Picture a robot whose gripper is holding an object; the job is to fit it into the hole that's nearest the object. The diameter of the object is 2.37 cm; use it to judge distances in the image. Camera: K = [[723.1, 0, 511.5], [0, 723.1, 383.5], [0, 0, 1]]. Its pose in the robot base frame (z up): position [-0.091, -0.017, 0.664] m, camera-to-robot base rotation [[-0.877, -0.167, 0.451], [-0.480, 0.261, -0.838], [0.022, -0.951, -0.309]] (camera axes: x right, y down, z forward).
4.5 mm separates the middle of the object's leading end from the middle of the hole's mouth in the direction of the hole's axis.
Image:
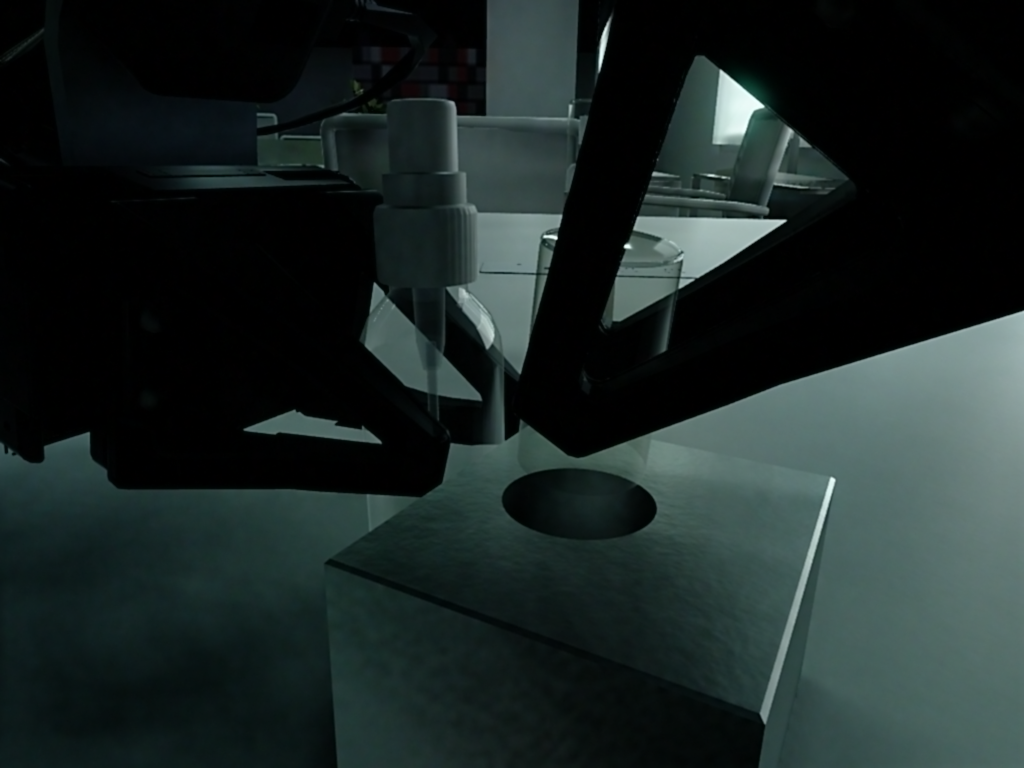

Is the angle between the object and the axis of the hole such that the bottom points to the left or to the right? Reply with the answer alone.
left
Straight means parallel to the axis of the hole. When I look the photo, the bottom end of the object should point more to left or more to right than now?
right
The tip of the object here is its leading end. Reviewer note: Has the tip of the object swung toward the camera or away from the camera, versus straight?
The tip has swung 7° away from the camera.
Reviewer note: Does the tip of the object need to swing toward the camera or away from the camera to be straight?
The tip needs to swing 7° toward the camera.
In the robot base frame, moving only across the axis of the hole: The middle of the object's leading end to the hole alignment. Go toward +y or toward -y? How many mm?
+y, 7.3 mm
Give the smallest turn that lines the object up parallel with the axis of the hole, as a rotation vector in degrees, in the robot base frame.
[5, 7, 0]
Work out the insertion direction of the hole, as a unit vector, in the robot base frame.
[0.00, 0.00, -1.00]
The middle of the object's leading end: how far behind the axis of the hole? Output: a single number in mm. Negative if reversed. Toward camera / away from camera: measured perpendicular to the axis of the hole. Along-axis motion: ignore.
7.9
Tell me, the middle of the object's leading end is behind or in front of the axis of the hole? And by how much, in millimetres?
behind, 7.9 mm
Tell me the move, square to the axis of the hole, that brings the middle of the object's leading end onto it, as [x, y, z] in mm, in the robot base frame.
[-3.0, 7.3, 0.0]
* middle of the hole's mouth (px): (578, 500)
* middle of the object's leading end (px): (580, 459)
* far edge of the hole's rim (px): (580, 468)
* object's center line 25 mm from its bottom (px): (599, 332)
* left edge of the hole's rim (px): (502, 495)
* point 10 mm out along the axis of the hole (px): (581, 447)
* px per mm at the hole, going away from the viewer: 2.6
